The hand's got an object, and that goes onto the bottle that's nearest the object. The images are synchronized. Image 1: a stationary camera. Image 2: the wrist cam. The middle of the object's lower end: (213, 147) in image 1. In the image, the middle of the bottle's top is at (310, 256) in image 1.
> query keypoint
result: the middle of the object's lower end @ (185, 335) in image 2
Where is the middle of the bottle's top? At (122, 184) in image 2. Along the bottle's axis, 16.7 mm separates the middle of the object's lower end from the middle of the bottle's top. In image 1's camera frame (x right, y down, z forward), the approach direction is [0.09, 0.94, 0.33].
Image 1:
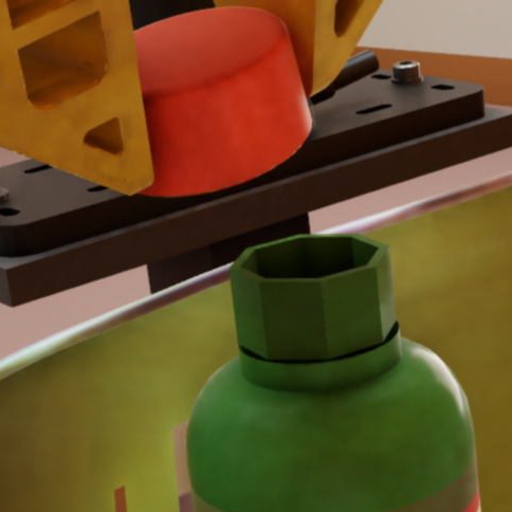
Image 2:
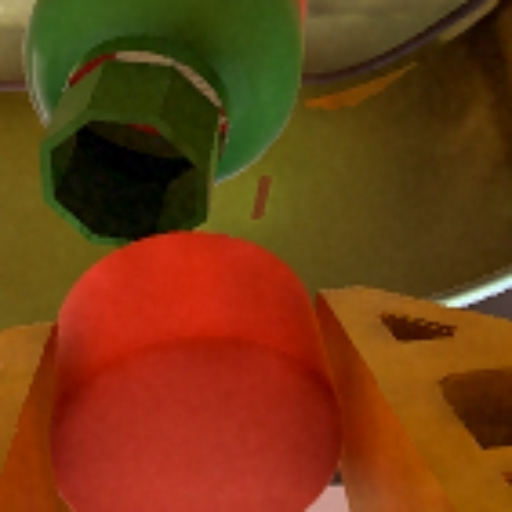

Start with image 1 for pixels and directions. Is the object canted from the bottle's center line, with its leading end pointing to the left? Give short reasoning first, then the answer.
Leading end at (213, 147)
10 mm back along its center line: (193, 80)
If it were straight, that would be at (204, 74)
The difference has a component of 11.2 px to the left
At about 7.66 px/mm, that's 11.2 / 7.66 = 1.5 mm
Its rear end leans asin(1.5 / 10) = 9° that way, so its leading end points to the right
Answer: no
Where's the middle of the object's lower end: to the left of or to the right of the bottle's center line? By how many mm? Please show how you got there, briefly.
Leading end at (213, 147), bottle at (310, 256)
Gap along the axis ≈ 16.7 mm
Pushed straight on, it lands at (228, 266)
Its miss has a component of 82.3 px to the left
Scale that way ≈ 7.33 px/mm
Offset = 82.3 / 7.33 = 11.2 mm
Answer: left, 11.2 mm
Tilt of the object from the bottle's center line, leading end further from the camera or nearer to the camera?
further
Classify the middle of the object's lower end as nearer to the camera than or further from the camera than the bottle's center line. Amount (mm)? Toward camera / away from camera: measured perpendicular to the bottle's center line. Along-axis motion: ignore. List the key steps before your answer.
Image 1: leading end at (213, 147), bottle at (310, 256)
Image 2: leading end at (185, 335), bottle at (122, 184)
Let g be the gap along the axis, d the offset away from image 1's camera, and s the offset to the right in image 1
s ≈ -11.2 mm
In image 1 it looks 15.8 mm out along the axis: 0.95 g + 0.3 d + 0.01 s = 15.8
In image 2 it looks 12.8 mm out along the axis: 0.67 g + 0.72 d - 0.17 s = 12.8
Solving: g = 17.0 mm, d = -0.6 mm
Answer: nearer, 0.6 mm
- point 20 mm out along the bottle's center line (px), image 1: (294, 114)
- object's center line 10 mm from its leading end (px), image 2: (193, 414)
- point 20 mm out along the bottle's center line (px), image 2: (82, 315)
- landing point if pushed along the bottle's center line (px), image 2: (205, 223)
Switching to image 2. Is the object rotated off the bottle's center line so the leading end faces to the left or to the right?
left
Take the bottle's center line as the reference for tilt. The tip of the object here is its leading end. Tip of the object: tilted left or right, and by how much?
Left by 11°
